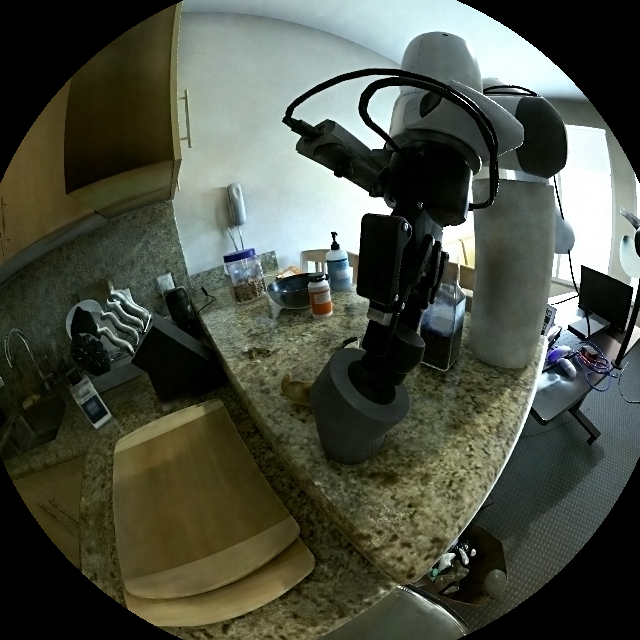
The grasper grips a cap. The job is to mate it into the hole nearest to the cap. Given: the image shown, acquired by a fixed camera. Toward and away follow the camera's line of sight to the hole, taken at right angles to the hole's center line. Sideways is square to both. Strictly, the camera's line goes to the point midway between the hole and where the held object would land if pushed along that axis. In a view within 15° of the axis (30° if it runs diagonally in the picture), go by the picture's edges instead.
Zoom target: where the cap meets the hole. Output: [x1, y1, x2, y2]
[310, 300, 450, 440]
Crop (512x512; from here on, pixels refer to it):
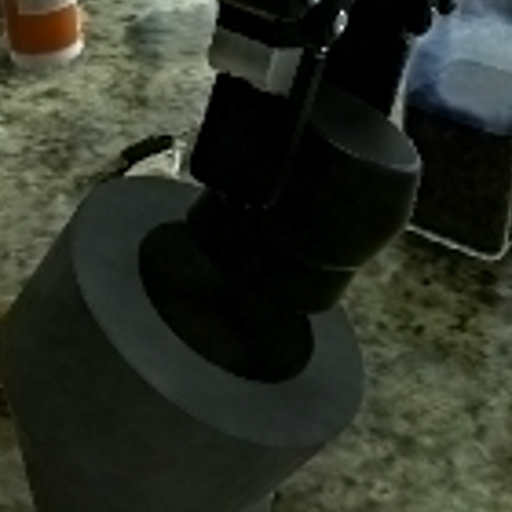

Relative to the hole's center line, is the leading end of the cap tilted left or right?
Right

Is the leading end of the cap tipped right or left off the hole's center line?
Right

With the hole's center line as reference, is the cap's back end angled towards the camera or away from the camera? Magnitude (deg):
Away, 1°

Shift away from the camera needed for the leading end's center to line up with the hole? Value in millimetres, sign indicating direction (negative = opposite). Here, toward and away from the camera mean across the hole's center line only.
-2.5

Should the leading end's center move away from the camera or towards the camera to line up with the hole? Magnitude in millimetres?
Towards, 2.5 mm

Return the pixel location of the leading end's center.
[266, 250]

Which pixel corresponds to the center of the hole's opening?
[229, 297]

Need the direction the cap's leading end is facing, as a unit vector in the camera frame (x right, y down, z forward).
[-0.36, 0.83, 0.41]

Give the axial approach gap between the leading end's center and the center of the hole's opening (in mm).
16.9 mm

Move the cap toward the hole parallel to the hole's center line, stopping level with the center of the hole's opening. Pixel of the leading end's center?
[231, 292]

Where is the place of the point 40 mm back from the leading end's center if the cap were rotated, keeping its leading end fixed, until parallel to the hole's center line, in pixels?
[358, 138]
